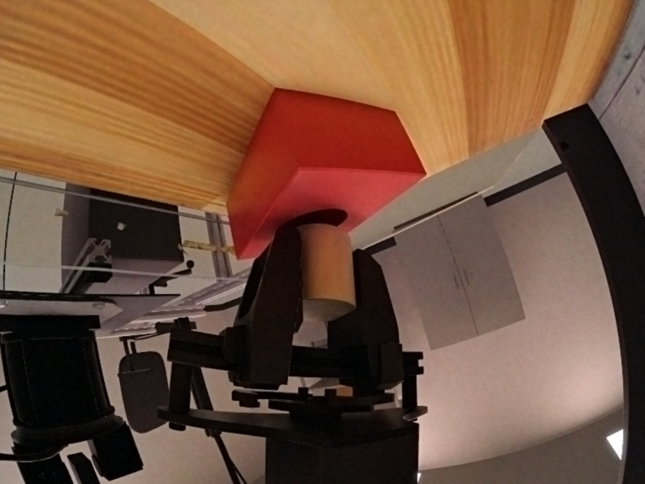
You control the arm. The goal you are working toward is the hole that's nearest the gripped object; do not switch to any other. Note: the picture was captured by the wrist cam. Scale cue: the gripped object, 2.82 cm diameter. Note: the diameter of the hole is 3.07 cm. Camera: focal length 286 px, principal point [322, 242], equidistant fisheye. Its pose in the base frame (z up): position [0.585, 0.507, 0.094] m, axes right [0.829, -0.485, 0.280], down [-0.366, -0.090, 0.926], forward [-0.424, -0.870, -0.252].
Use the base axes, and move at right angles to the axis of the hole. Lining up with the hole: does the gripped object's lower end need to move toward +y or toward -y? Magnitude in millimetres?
1.9 mm +y

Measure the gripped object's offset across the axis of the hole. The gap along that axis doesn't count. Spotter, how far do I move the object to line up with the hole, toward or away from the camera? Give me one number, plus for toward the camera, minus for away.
+2.2 mm

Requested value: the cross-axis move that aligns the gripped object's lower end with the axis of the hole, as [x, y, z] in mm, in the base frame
[1.0, 1.9, 0.0]

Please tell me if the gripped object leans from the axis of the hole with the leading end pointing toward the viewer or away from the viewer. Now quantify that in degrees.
17 degrees away

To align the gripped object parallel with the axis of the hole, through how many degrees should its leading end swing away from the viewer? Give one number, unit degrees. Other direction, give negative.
-17

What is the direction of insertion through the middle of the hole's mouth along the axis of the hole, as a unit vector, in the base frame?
[0.00, 0.00, -1.00]

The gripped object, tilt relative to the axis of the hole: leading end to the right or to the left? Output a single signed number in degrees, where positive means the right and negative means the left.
14

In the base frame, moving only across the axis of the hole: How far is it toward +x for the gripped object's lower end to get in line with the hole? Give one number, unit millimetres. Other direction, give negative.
1.0

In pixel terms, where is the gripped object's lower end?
[316, 242]

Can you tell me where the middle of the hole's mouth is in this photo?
[311, 225]

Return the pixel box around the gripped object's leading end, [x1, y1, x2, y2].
[282, 222, 350, 258]

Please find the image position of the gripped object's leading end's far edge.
[319, 258]

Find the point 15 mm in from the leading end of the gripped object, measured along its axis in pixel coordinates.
[316, 275]

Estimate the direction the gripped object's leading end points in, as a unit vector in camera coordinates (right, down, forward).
[-0.02, -0.85, 0.52]

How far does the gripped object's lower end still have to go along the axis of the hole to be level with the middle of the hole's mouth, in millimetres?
6.7 mm

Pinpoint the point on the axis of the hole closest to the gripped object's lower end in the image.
[316, 241]

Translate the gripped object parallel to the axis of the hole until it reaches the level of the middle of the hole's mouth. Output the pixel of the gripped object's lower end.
[312, 227]
